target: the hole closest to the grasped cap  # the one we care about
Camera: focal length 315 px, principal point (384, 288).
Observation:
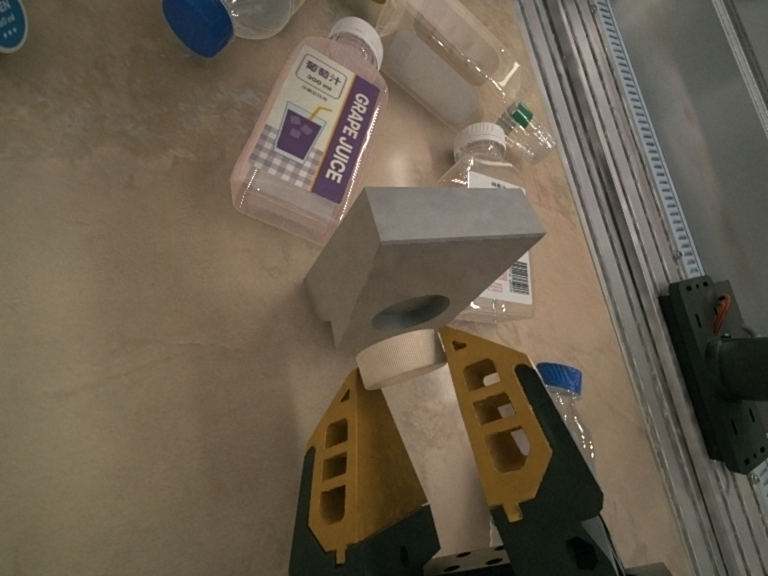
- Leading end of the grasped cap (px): (397, 345)
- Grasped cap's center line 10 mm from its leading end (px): (404, 368)
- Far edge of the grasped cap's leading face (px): (400, 352)
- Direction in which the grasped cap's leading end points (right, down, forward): [-0.29, -0.88, 0.37]
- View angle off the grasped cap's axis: 79°
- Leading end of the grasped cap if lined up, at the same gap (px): (418, 340)
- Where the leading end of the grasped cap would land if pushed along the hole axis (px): (389, 319)
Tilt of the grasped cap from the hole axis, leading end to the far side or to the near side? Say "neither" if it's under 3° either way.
Near side
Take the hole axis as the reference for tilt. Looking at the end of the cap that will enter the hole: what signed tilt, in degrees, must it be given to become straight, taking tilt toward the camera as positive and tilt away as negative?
-4°
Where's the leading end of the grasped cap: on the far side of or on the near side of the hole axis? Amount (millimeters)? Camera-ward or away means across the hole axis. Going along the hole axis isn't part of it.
2 mm to the near side
